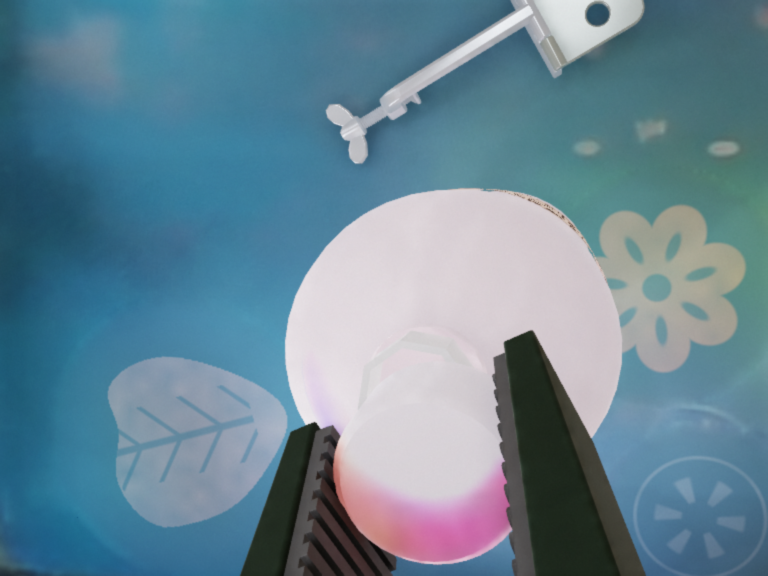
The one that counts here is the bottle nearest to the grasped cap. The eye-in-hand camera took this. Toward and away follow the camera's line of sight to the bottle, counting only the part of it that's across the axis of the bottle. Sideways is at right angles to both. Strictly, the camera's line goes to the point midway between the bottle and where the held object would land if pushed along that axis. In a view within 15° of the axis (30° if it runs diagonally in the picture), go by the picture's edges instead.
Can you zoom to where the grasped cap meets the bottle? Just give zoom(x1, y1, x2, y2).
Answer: zoom(280, 176, 680, 576)
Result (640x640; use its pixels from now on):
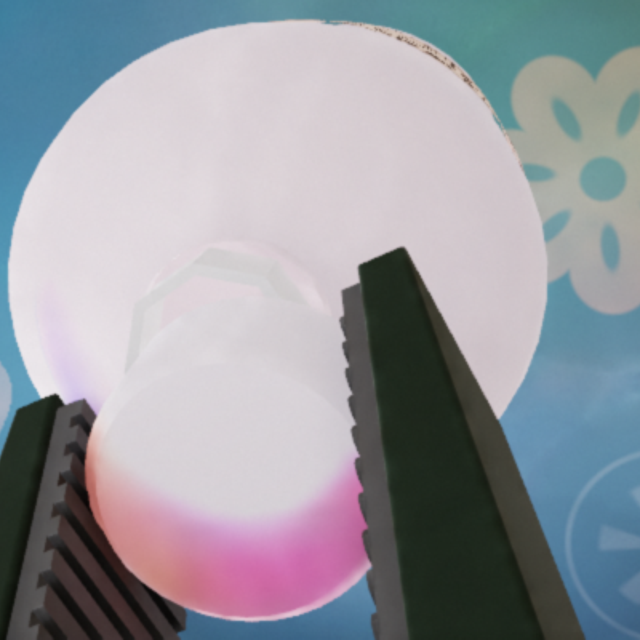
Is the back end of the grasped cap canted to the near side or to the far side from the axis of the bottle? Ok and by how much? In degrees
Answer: 4° to the far side
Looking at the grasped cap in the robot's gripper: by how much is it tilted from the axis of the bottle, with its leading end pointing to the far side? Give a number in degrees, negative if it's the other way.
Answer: -4
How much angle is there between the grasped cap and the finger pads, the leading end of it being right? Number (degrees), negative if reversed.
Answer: 0
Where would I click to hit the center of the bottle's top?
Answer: (215, 355)
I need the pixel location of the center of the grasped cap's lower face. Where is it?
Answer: (259, 425)
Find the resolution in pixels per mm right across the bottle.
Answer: 8.5
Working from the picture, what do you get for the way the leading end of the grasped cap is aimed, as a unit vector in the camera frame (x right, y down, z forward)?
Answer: [0.21, -0.18, 0.96]
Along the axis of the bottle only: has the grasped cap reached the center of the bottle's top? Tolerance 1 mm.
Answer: no
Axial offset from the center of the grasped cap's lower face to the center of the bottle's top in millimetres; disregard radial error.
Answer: 24.9 mm
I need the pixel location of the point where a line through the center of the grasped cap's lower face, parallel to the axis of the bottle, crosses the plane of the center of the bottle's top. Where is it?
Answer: (287, 365)
